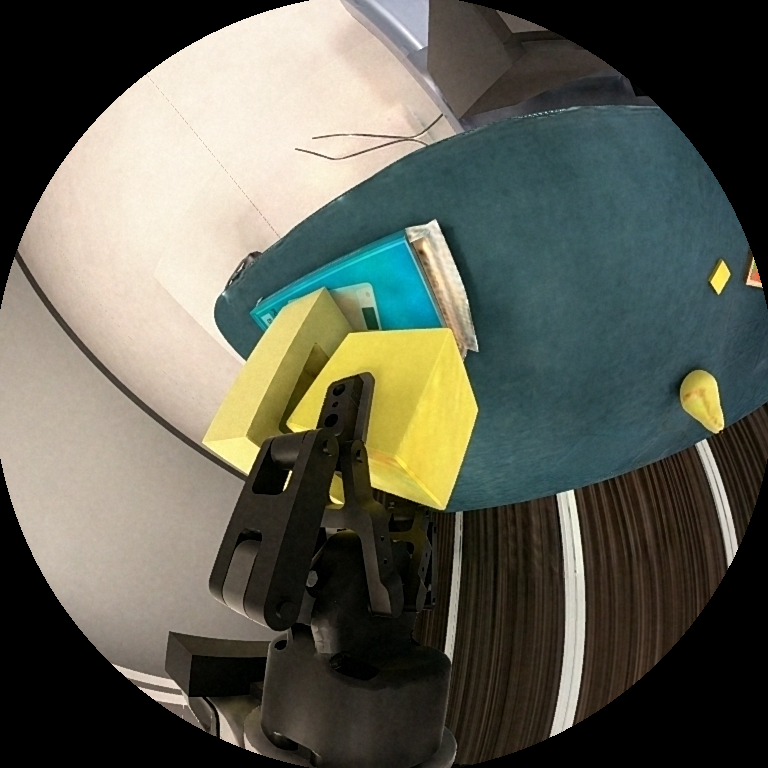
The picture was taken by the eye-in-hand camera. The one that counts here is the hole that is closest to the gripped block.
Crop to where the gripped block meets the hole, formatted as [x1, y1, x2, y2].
[180, 250, 500, 570]
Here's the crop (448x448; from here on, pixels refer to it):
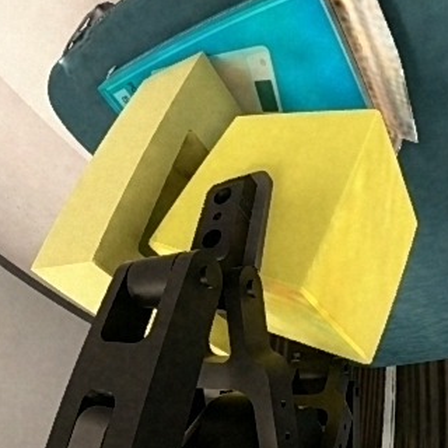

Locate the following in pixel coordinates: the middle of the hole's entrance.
(211, 229)

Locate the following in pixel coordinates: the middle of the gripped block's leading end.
(237, 224)

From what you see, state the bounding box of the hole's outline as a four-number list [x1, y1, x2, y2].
[136, 126, 259, 328]

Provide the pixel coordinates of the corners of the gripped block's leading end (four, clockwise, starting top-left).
(233, 114), (298, 210), (242, 321), (145, 243)

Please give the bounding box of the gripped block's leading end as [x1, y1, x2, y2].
[145, 114, 298, 321]

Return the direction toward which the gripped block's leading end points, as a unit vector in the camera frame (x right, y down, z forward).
[-0.80, -0.06, 0.59]

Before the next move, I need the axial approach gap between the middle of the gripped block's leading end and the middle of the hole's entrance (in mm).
15

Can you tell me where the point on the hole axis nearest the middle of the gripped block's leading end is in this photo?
(237, 224)

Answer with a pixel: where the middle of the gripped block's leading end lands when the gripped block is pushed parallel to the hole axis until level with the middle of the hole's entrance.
(211, 229)

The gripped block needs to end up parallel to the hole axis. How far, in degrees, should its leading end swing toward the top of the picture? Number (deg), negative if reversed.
-14.8

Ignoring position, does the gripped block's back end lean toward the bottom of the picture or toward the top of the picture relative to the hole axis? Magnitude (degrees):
14.8° down

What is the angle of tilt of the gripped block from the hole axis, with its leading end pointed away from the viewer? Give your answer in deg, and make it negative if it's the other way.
13.4

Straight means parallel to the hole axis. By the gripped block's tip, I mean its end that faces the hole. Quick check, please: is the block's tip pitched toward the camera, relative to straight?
No
